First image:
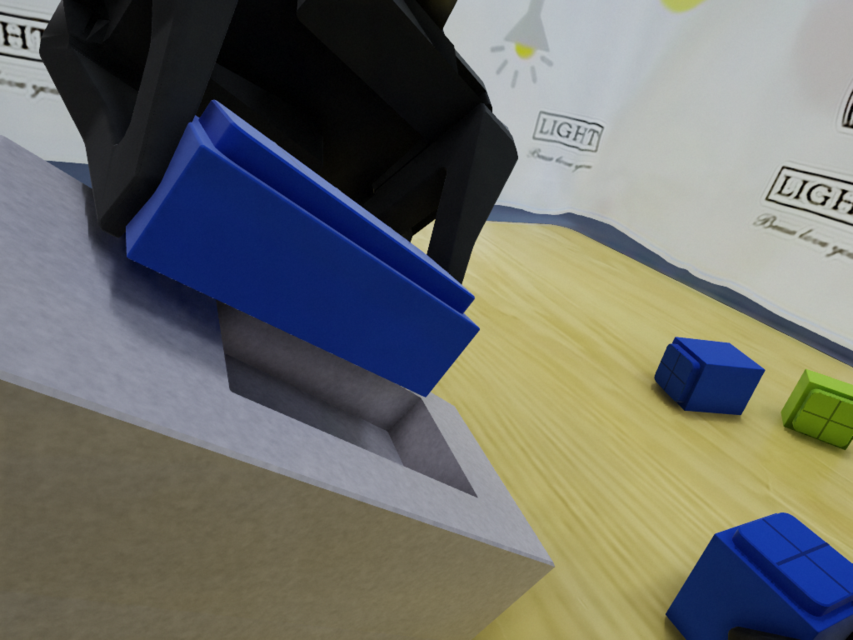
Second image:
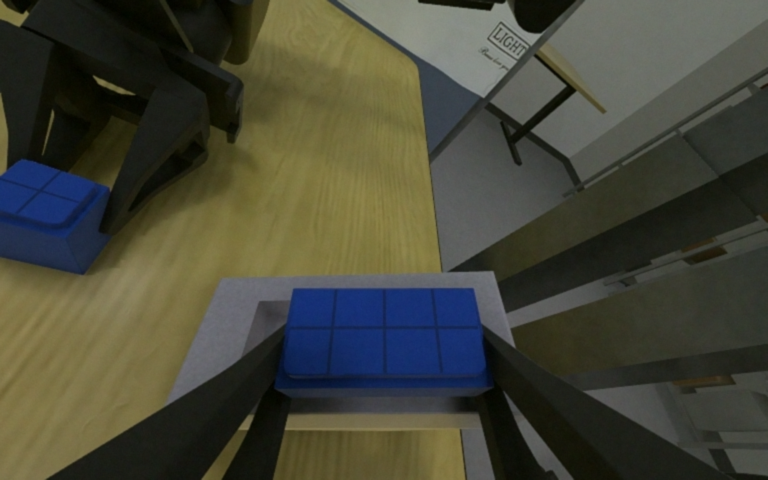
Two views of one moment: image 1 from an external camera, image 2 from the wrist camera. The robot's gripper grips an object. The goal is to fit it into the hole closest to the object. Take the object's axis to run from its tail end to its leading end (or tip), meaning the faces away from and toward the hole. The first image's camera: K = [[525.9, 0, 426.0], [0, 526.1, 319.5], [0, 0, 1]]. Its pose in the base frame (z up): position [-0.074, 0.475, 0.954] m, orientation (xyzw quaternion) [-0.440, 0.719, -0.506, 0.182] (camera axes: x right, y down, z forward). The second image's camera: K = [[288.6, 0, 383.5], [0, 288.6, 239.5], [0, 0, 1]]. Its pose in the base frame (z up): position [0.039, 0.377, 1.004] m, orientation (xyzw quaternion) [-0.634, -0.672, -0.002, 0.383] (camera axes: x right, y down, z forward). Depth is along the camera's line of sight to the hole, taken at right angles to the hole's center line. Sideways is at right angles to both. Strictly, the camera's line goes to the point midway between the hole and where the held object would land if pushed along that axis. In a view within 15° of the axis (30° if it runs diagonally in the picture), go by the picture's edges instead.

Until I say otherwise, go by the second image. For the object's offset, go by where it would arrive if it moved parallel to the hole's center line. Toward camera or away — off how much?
15.8 mm toward the camera.

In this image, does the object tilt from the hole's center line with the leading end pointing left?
yes

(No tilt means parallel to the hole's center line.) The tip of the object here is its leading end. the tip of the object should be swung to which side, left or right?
right

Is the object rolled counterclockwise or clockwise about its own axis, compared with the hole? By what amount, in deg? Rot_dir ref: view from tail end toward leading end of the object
counterclockwise, 0.7 deg

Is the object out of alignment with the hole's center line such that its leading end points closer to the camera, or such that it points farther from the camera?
farther

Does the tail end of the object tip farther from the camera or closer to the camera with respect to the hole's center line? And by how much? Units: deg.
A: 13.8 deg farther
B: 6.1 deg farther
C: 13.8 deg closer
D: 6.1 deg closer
D

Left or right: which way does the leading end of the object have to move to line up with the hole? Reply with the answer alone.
left

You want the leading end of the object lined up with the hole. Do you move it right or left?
left
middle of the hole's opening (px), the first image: (354, 395)
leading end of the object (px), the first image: (287, 303)
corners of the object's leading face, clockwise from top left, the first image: (123, 191), (372, 327), (426, 398), (125, 257)
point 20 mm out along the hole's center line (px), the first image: (416, 332)
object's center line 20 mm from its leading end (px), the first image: (345, 223)
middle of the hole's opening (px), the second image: (327, 338)
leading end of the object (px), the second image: (383, 349)
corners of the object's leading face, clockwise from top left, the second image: (304, 308), (461, 308), (476, 396), (290, 397)
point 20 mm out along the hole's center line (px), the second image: (316, 317)
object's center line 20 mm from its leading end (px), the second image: (384, 332)
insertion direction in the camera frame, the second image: [0.05, 0.65, 0.76]
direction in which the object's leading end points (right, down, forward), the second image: [-0.01, 0.58, 0.81]
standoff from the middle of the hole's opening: 0.0077 m
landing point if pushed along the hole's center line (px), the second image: (384, 356)
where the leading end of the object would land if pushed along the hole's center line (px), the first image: (262, 330)
